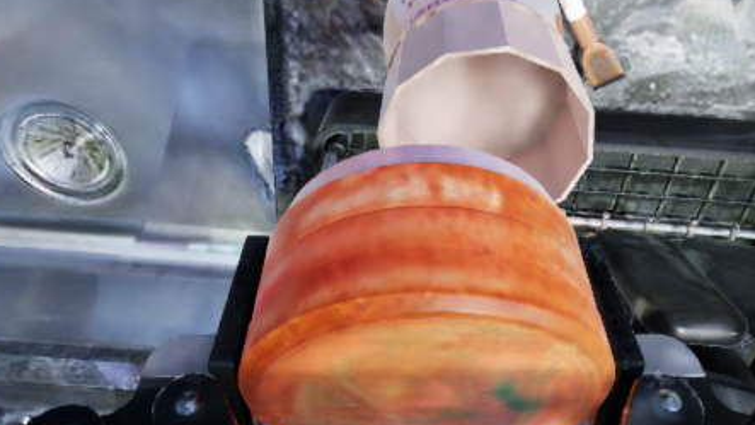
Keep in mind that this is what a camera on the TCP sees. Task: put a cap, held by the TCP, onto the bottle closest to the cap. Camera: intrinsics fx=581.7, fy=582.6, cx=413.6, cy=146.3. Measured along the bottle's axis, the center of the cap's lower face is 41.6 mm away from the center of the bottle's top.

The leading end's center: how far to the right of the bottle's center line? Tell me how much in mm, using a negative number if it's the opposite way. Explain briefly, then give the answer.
Leading end at (421, 242), bottle at (485, 146)
Gap along the axis ≈ 41.6 mm
Pushed straight on, it lands at (424, 145)
Its miss has a component of 60.4 px to the left
Scale that way ≈ 3.35 px/mm
Offset = 60.4 / 3.35 = 18.0 mm
Final answer: -18.0
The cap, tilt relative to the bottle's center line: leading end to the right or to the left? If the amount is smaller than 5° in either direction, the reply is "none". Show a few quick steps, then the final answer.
Leading end at (421, 242)
30 mm back along its center line: (424, 363)
If it were straight, that would be at (417, 348)
The difference has a component of 5.6 px to the right
At about 4.97 px/mm, that's 5.6 / 4.97 = 1.1 mm
Its back end leans asin(1.1 / 30) = 2° that way, so its leading end points to the left
Final answer: none
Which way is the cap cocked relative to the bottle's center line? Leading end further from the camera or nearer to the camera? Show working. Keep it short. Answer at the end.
If it were straight, the cap would be seen about 44° from end-on
It's seen about 54° from end-on
Its back end leans 54 - 44 = 10° further from the camera, so its leading end points nearer to the camera
Final answer: Nearer
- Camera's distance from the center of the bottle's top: 17.5 cm
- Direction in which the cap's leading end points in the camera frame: [-0.02, -0.70, 0.72]
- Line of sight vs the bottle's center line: 34°
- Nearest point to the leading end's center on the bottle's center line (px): (496, 243)
